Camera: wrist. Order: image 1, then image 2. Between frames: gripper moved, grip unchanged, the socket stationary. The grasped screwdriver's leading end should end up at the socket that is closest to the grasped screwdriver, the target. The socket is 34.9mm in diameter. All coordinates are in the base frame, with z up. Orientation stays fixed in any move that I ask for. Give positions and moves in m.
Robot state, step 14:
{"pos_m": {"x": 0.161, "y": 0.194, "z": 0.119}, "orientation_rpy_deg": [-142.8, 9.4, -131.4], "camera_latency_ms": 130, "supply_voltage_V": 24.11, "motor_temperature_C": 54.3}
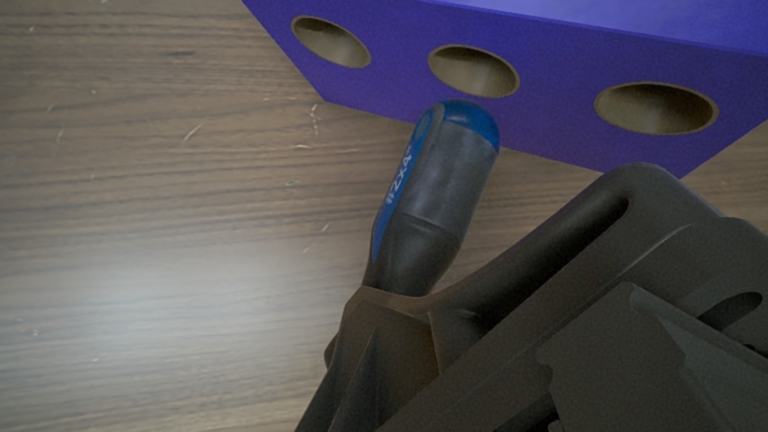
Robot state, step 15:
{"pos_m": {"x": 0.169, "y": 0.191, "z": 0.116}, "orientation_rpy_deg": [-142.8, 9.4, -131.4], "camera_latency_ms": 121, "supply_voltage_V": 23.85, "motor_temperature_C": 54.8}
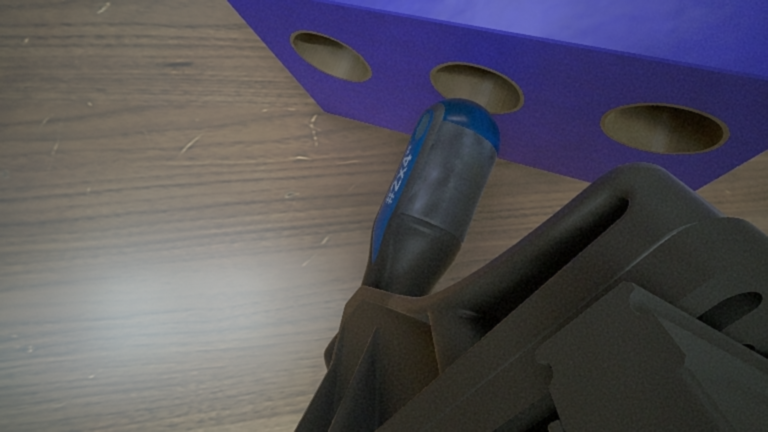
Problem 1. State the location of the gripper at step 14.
{"x": 0.161, "y": 0.194, "z": 0.119}
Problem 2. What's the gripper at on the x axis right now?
0.169
